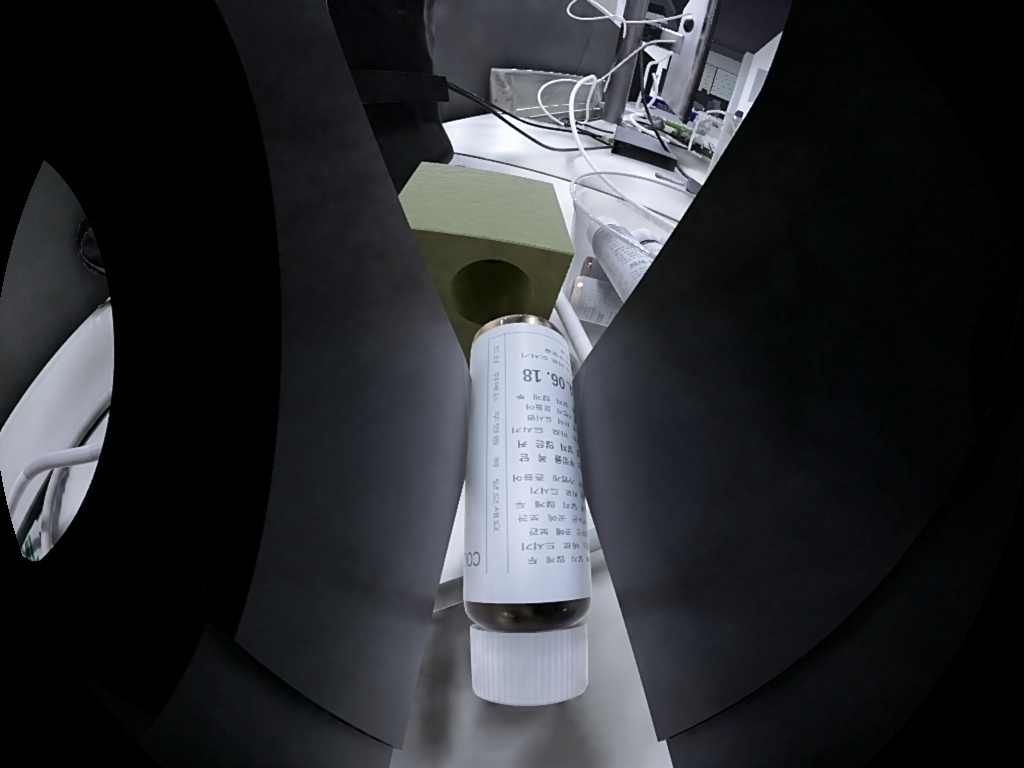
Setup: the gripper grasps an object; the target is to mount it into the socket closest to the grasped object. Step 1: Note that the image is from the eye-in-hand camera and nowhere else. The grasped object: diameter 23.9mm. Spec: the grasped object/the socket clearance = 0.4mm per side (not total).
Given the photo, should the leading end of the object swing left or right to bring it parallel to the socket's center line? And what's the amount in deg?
0°

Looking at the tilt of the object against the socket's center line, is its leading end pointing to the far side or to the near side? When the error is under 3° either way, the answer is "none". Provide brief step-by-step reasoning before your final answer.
If it were straight, the object would be seen about 45° from end-on
It's seen about 52° from end-on
Its tail end leans 52 - 45 = 7° to the far side, so its leading end points to the near side
=> Near side
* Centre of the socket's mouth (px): [491, 295]
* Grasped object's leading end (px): [519, 342]
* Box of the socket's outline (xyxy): [448, 259, 533, 325]
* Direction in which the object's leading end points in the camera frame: [-0.02, -0.85, 0.52]
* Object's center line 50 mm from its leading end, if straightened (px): [526, 549]
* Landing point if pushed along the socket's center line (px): [517, 294]
